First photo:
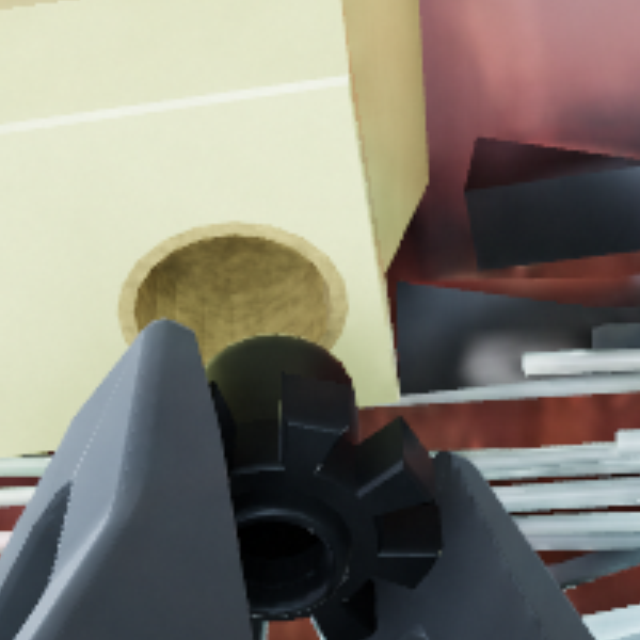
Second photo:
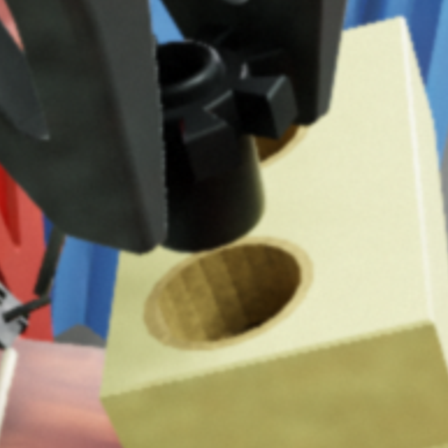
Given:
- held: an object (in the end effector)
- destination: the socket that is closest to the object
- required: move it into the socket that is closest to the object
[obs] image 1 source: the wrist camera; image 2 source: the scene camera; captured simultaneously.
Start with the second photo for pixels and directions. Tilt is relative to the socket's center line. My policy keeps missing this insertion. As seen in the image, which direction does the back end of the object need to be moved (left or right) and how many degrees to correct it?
Left, 5 degrees

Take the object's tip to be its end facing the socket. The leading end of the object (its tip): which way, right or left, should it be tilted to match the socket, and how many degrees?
Right, 5°

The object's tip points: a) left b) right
a

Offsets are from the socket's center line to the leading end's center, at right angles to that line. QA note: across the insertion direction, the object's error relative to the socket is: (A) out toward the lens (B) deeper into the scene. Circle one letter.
A

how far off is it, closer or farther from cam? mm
closer, 4.0 mm

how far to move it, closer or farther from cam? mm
farther, 4.0 mm

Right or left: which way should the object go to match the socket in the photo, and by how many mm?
Left, 0.9 mm

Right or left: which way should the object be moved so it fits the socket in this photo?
left

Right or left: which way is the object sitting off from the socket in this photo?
right
